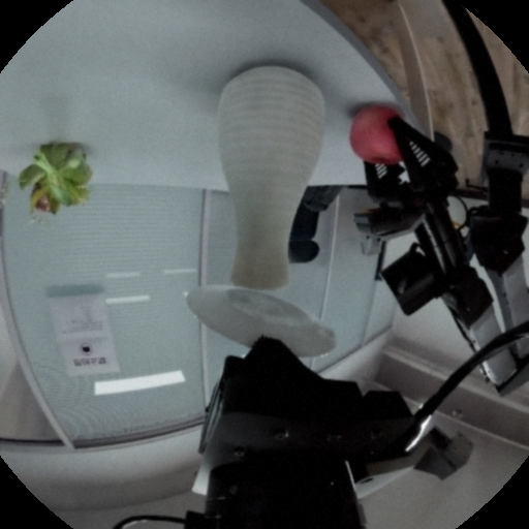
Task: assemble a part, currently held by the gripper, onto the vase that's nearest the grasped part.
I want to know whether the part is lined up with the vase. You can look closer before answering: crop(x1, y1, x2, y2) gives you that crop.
crop(200, 220, 350, 370)
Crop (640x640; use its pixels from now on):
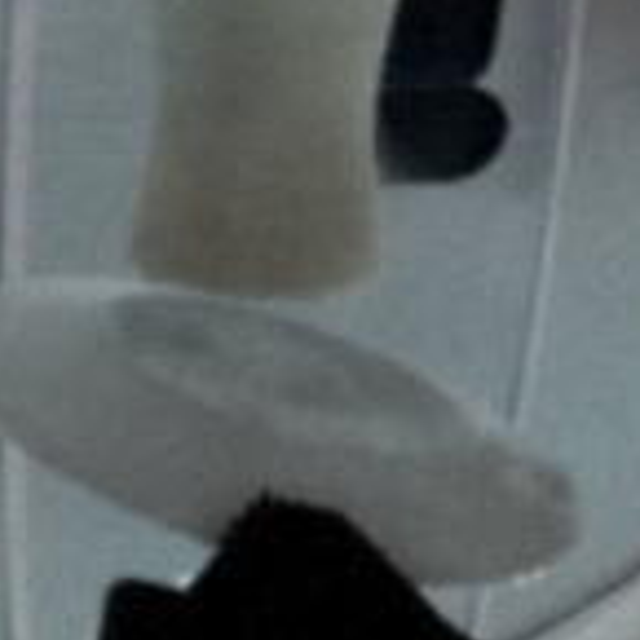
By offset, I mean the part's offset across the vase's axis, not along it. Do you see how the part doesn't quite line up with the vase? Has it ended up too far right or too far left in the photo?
It's ended up too far right.
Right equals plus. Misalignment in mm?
9.0 mm
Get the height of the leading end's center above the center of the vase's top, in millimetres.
24.6 mm
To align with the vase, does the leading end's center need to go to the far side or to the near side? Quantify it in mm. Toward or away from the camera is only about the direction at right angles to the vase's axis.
Can't tell exactly from this view: probably between 6.0 mm to the near side and 9.0 mm to the far side. A closer look or another angle would help.
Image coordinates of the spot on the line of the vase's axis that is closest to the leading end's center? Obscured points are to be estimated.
(246, 360)
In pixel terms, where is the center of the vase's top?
(253, 259)
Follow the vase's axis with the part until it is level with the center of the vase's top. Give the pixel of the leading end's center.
(293, 262)
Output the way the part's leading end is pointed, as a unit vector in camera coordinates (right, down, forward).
[0.30, -0.95, -0.11]
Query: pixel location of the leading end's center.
(285, 363)
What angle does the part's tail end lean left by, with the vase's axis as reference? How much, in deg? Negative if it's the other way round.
+13
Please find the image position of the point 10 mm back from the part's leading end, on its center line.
(272, 402)
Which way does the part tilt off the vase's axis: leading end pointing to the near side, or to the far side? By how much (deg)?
Far side, 5 degrees
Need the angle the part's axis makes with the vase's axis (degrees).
14 degrees
